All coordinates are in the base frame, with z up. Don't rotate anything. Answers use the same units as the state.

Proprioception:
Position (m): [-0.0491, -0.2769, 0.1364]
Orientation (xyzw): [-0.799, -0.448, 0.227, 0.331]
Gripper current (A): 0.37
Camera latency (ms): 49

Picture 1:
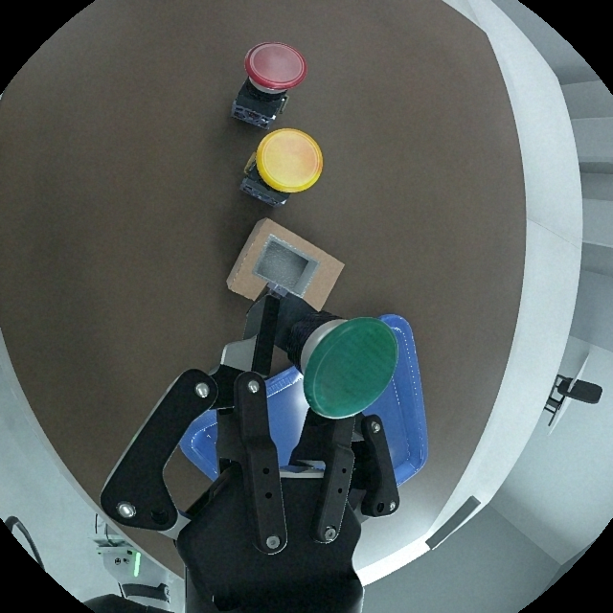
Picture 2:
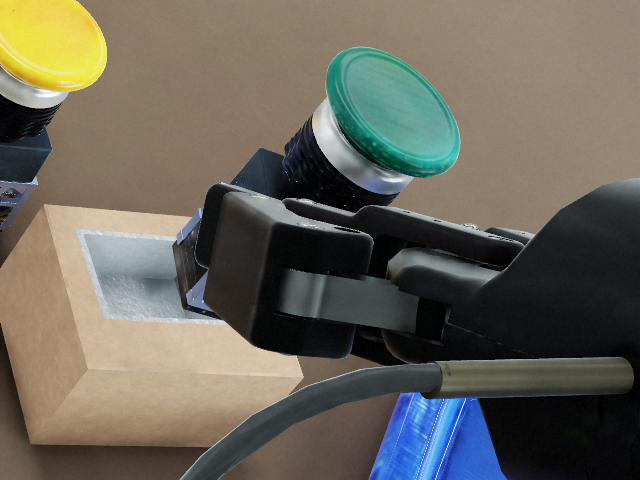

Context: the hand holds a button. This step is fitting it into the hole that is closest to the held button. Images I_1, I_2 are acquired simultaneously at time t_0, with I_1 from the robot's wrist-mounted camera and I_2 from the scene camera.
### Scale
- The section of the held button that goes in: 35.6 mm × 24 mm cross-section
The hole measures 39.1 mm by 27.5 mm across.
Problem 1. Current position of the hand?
[-0.0491, -0.2769, 0.1364]
